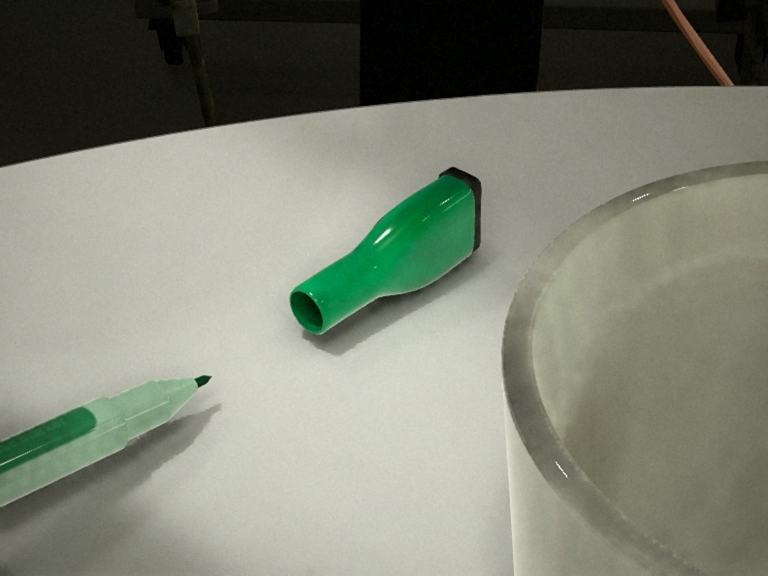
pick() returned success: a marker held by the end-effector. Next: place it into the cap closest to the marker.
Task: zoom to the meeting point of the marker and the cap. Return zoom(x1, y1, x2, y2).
zoom(90, 230, 390, 530)
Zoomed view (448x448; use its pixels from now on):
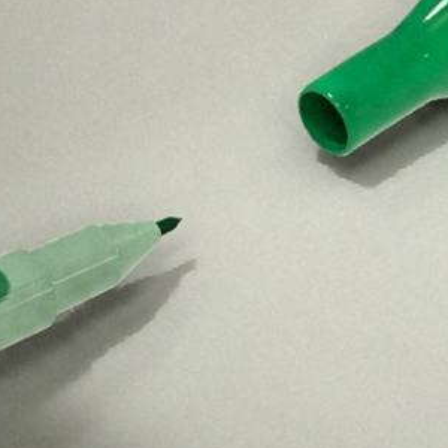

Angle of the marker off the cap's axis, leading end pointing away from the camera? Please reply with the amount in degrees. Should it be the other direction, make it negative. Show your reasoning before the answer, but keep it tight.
If it were straight, the marker would be seen about 62° from end-on
It's seen about 54° from end-on
Its rear end leans 62 - 54 = 8° toward the camera, so its leading end points away from the camera
Final answer: 8

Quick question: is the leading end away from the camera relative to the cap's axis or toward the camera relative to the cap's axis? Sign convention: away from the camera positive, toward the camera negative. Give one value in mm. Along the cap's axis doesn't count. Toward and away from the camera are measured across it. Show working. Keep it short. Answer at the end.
Leading end at (182, 217), cap at (323, 121)
Gap along the axis ≈ 24.9 mm
Pushed straight in, it lands at (323, 125)
Its miss has a component of 2.4 px away from the camera
Scale that way ≈ 3.99 px/mm
Offset = 2.4 / 3.99 = 0.6 mm
Final answer: 0.6

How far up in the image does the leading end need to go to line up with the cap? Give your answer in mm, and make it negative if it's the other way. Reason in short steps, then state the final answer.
Leading end at (182, 217), cap at (323, 121)
Gap along the axis ≈ 24.9 mm
Pushed straight in, it lands at (323, 125)
Its miss has a component of 3.4 px down in the image
Scale that way ≈ 7.59 px/mm
Offset = 3.4 / 7.59 = 0.4 mm
Final answer: 0.4

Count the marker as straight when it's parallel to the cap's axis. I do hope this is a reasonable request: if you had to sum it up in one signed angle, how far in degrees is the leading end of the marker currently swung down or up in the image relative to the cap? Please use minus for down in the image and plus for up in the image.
-7°

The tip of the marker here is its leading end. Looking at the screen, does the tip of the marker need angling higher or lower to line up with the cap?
Higher
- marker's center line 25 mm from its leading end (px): (29, 288)
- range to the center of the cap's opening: 34.8 cm
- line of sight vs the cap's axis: 58°
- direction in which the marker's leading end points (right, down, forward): [0.67, -0.31, 0.67]
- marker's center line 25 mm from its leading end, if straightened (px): (29, 318)
